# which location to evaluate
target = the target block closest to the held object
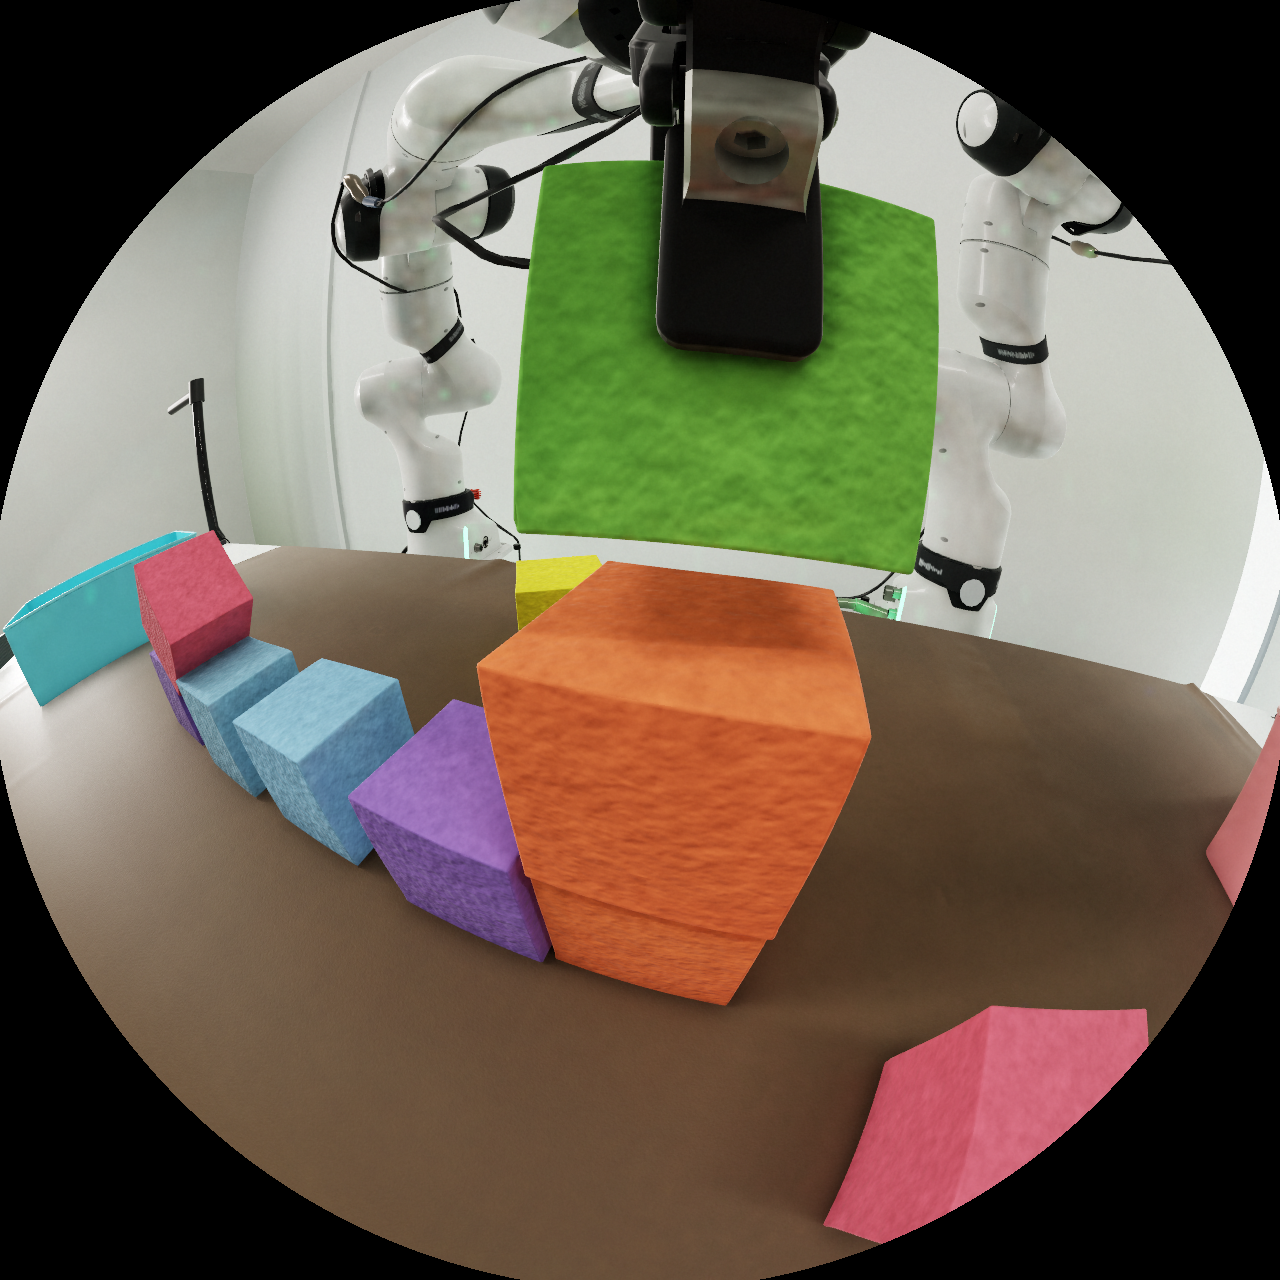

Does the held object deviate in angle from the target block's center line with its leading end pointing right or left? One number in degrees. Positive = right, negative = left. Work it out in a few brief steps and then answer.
Leading end at (710, 520)
30 mm back along its center line: (723, 378)
If it were straight, that would be at (717, 377)
The difference has a component of 5.8 px right
At about 5.03 px/mm, that's 5.8 / 5.03 = 1.2 mm
Its tail end leans asin(1.2 / 30) = 2° that way, so its leading end points left
So: -2
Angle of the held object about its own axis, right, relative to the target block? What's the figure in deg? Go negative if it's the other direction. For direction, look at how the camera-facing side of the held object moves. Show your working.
Across its leading end, its midline runs from (565, 509) to (849, 539)
Matched to the target block, that would run from (574, 506) to (856, 544)
So it's rolled about 12° right
So: 12
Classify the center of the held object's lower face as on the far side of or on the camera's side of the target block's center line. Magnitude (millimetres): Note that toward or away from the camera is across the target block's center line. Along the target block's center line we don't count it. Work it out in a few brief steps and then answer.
Leading end at (710, 520), target block at (698, 617)
Gap along the axis ≈ 17.3 mm
Pushed straight on, it lands at (705, 597)
Its miss has a component of 19.8 px away from the camera
Scale that way ≈ 1.79 px/mm
Offset = 19.8 / 1.79 = 11.1 mm
So: 11.1 mm to the far side
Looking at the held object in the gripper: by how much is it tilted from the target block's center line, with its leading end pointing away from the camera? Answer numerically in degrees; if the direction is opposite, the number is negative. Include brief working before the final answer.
If it were straight, the held object would be seen about 79° from end-on
It's seen about 83° from end-on
Its tail end leans 83 - 79 = 4° away from the camera, so its leading end points towards the camera
So: -4
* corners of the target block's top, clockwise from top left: (472, 665), (607, 559), (837, 588), (879, 738)
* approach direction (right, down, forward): [-0.02, 0.89, 0.45]
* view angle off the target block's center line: 67°
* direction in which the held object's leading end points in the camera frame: [-0.07, 0.92, 0.40]
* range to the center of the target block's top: 8.9 cm
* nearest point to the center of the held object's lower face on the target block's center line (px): (704, 531)
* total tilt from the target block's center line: 4°
